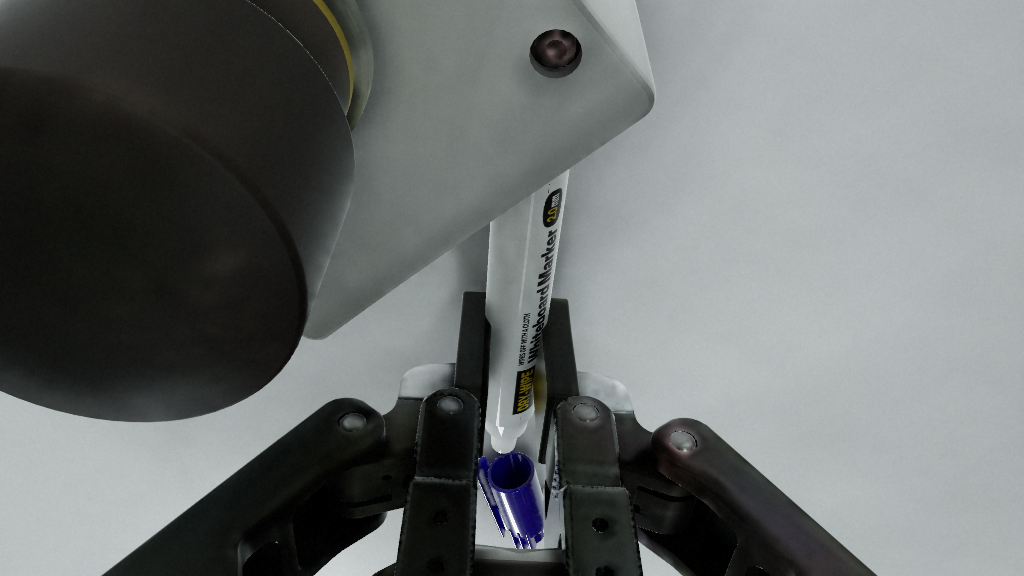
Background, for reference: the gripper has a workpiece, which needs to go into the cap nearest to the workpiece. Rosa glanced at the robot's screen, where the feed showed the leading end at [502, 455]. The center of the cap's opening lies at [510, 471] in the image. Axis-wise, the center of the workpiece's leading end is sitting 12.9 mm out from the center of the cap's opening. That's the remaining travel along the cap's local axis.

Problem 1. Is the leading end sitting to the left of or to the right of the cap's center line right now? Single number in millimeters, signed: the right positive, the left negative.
-0.9

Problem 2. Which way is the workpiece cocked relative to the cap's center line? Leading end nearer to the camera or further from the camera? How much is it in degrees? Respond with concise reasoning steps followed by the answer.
Leading end at [502, 455]
50 mm back along its center line: [512, 357]
If it were straight, that would be at [463, 341]
The difference has a component of 24.6 px nearer to the camera
At about 2.71 px/mm, that's 24.6 / 2.71 = 9.1 mm
Its back end leans asin(9.1 / 50) = 10° that way, so its leading end points further from the camera
=> 10° further

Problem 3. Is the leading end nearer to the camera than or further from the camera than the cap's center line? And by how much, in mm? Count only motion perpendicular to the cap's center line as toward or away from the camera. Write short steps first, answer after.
Leading end at [502, 455], cap at [510, 471]
Gap along the axis ≈ 12.9 mm
Pushed straight in, it lands at [510, 479]
Its miss has a component of 7.4 px nearer to the camera
Scale that way ≈ 2.61 px/mm
Offset = 7.4 / 2.61 = 2.8 mm
=> 2.8 mm nearer

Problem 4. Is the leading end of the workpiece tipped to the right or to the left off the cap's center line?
Left

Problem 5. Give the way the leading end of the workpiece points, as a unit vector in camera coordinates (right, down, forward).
[-0.06, 0.67, 0.74]

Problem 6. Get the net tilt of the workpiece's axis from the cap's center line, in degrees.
16
